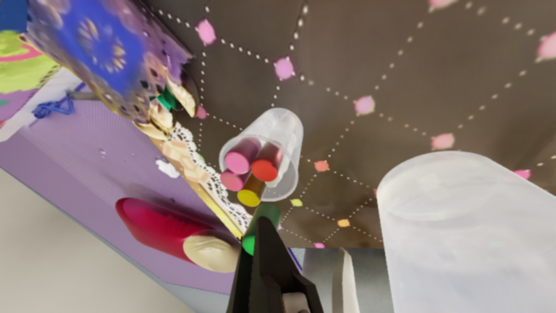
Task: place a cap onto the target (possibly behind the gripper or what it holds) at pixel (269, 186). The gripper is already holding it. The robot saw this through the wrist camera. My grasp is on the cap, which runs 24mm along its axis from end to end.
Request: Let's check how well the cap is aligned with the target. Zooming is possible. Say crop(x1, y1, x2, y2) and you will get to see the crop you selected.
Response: crop(220, 150, 320, 250)
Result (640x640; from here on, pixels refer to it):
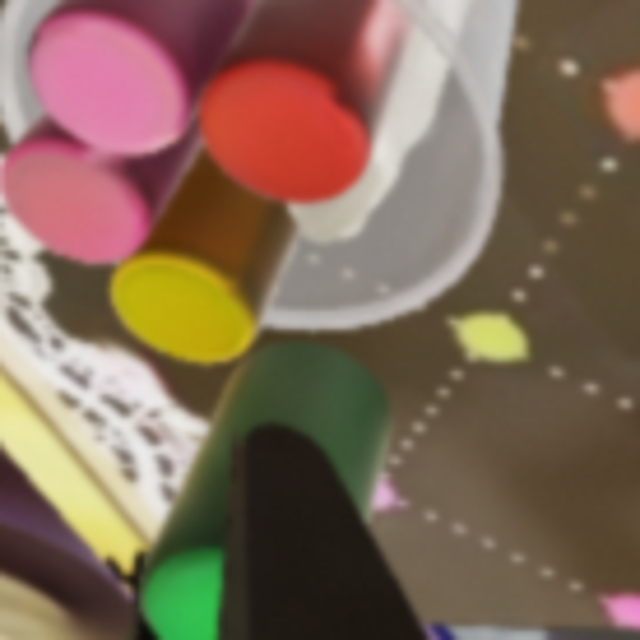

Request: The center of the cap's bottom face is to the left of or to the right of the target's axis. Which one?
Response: Right

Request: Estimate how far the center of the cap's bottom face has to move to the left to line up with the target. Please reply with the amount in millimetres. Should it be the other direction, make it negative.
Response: 5.7

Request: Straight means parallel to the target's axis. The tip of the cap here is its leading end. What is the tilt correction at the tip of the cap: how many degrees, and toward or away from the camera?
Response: 12° toward the camera

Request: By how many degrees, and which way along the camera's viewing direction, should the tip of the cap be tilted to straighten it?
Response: 12° toward the camera

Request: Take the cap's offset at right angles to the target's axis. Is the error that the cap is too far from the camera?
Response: Yes

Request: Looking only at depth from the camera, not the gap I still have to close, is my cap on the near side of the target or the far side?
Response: It's on the far side.

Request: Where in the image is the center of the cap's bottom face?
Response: (309, 410)

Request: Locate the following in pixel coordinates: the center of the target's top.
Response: (316, 231)

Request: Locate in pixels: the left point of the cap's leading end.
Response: (230, 379)

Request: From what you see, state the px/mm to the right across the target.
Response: 9.6

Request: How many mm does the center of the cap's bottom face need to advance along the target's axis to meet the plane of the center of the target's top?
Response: 15.2 mm

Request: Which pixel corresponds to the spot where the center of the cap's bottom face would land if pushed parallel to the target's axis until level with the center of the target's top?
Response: (349, 294)
